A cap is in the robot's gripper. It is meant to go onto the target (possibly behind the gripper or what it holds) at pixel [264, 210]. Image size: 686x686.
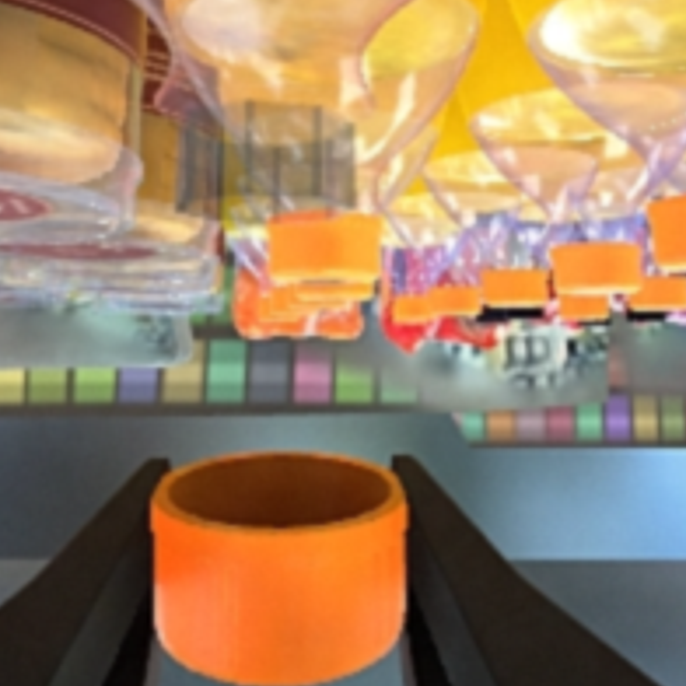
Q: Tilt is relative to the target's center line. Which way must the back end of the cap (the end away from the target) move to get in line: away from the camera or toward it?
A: Toward it

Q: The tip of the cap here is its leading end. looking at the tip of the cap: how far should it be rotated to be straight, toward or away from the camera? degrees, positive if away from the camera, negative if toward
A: +8.0°

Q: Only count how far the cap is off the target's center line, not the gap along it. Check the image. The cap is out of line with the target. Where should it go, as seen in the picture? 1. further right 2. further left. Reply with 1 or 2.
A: 2

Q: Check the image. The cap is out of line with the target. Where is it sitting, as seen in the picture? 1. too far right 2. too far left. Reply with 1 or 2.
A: 1

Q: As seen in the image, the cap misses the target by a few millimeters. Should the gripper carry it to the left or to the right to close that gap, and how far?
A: To the left, 3 mm
